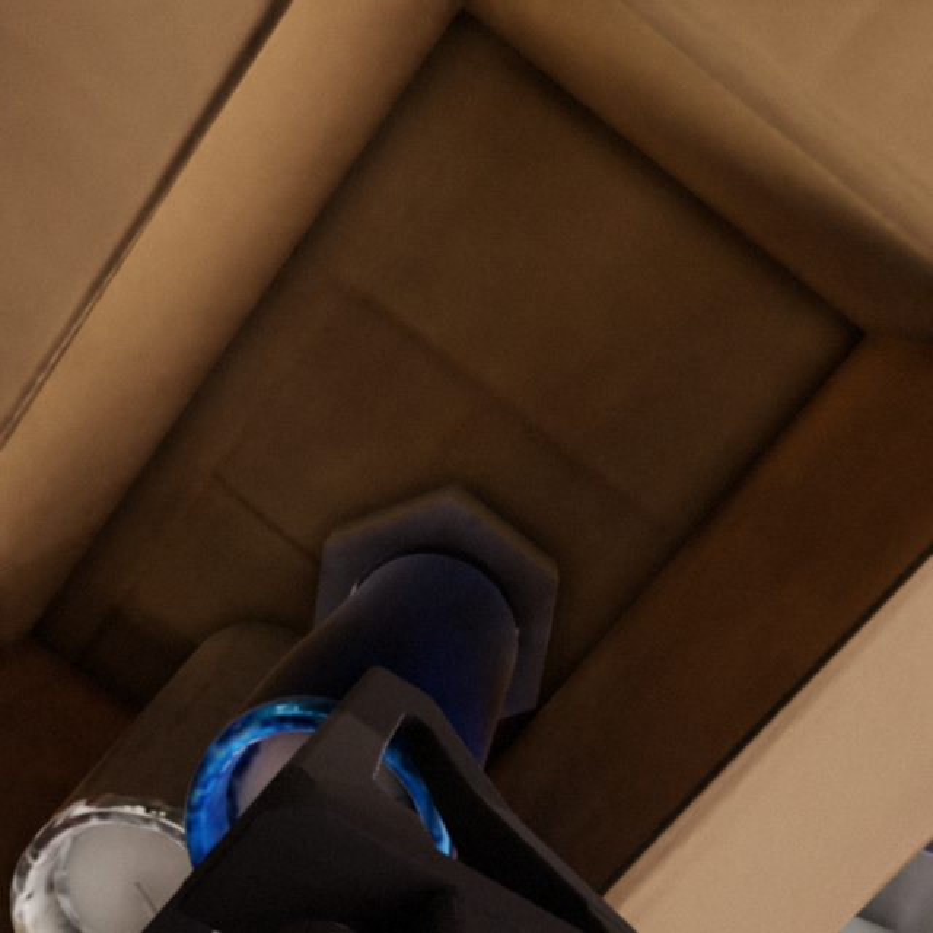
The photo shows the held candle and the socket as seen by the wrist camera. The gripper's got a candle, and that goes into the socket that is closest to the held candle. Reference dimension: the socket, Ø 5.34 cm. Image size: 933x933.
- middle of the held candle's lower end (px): (432, 635)
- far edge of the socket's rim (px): (409, 704)
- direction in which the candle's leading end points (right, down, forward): [0.16, -0.17, 0.97]
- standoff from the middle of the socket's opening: 7.6 mm
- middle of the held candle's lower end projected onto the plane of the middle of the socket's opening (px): (434, 626)
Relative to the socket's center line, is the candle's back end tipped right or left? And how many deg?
6° left
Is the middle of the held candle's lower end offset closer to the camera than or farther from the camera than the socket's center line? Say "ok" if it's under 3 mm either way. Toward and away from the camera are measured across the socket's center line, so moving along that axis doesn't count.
ok
